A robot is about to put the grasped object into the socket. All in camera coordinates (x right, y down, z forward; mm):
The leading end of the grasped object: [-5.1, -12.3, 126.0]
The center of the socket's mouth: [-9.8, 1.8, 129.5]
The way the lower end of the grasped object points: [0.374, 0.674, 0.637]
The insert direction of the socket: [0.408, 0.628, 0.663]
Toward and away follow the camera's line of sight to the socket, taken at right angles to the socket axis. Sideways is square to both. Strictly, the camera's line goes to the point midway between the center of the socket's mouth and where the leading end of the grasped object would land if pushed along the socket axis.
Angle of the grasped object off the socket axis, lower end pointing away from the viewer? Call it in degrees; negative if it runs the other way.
-2
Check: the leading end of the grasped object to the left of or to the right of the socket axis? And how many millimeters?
12 mm right
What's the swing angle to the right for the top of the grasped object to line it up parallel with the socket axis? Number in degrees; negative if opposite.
-3
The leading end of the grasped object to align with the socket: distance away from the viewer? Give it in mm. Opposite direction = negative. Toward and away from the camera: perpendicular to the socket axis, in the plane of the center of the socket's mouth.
-3
